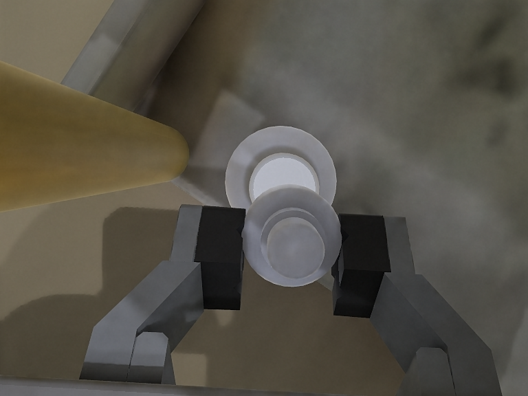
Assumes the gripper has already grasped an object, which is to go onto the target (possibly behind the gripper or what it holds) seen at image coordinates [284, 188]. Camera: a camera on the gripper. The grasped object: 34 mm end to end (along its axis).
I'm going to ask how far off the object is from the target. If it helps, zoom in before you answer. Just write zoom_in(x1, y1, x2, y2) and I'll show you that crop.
zoom_in(120, 70, 370, 320)
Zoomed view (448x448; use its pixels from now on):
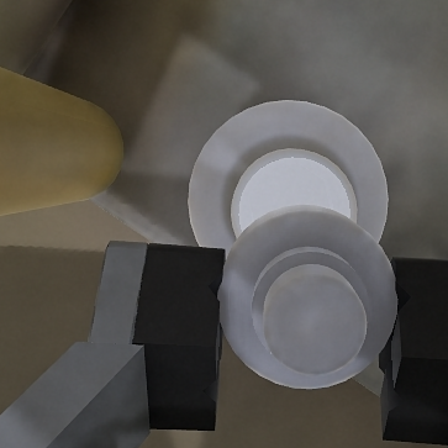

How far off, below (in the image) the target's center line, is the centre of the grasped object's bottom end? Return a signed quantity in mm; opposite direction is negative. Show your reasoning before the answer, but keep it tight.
Leading end at [303, 285], target at [294, 213]
Gap along the axis ≈ 2.7 mm
Pushed straight on, it lands at [302, 283]
Its miss has a component of 70.2 px toward the bottom of the picture
Scale that way ≈ 7.31 px/mm
Offset = 70.2 / 7.31 = 9.6 mm
=> 9.6

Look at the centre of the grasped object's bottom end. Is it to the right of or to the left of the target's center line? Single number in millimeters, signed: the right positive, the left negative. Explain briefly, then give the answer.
Leading end at [303, 285], target at [294, 213]
Gap along the axis ≈ 2.7 mm
Pushed straight on, it lands at [302, 283]
Its miss has a component of 8.3 px to the right
Scale that way ≈ 7.33 px/mm
Offset = 8.3 / 7.33 = 1.1 mm
=> 1.1

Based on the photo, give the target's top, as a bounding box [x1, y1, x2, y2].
[235, 153, 354, 272]

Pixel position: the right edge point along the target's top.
[355, 213]

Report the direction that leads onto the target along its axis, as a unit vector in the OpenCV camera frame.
[0.01, -0.06, 1.00]

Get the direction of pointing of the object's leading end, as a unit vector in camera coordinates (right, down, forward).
[0.01, -0.07, 1.00]

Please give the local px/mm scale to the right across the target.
7.3
